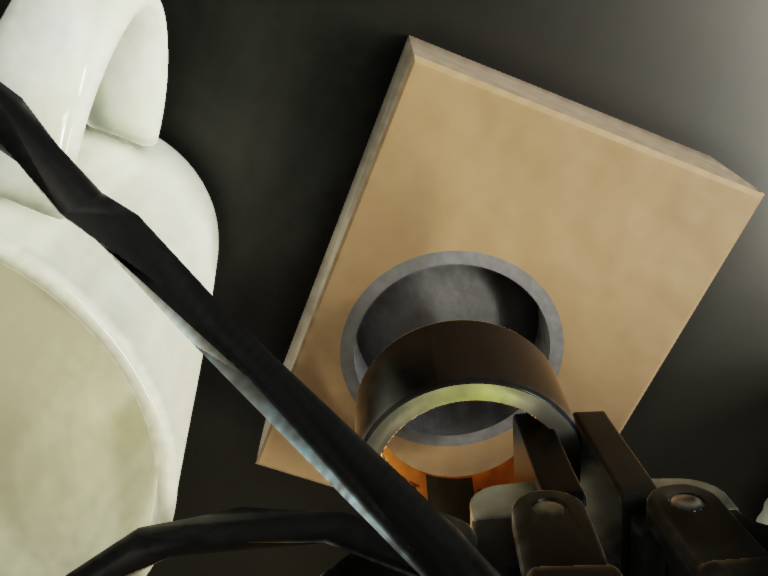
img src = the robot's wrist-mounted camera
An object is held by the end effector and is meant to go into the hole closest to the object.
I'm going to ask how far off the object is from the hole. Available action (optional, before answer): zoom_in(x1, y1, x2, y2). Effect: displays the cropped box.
zoom_in(260, 140, 630, 510)
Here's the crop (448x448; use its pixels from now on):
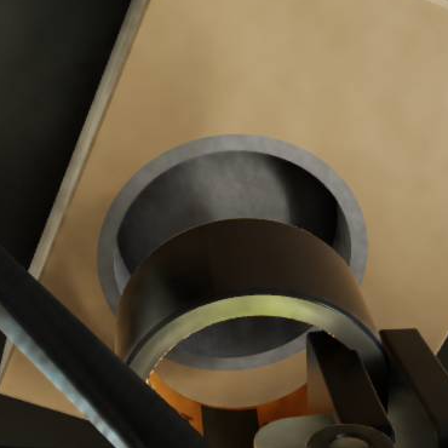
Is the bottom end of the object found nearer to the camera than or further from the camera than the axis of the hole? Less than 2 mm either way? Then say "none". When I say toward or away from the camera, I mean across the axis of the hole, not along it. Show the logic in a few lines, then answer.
Leading end at (239, 326), hole at (232, 260)
Gap along the axis ≈ 18.8 mm
Pushed straight in, it lands at (231, 276)
Its miss has a component of 15.9 px further from the camera
Scale that way ≈ 4.2 px/mm
Offset = 15.9 / 4.2 = 3.8 mm
=> Further
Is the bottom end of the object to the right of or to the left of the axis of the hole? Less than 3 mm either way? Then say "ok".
ok
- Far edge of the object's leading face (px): (255, 424)
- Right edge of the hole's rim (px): (351, 241)
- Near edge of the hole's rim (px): (214, 151)
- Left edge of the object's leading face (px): (116, 344)
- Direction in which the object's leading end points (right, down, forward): [0.00, -0.42, 0.91]
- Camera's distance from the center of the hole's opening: 20.1 cm
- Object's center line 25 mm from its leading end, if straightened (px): (252, 409)
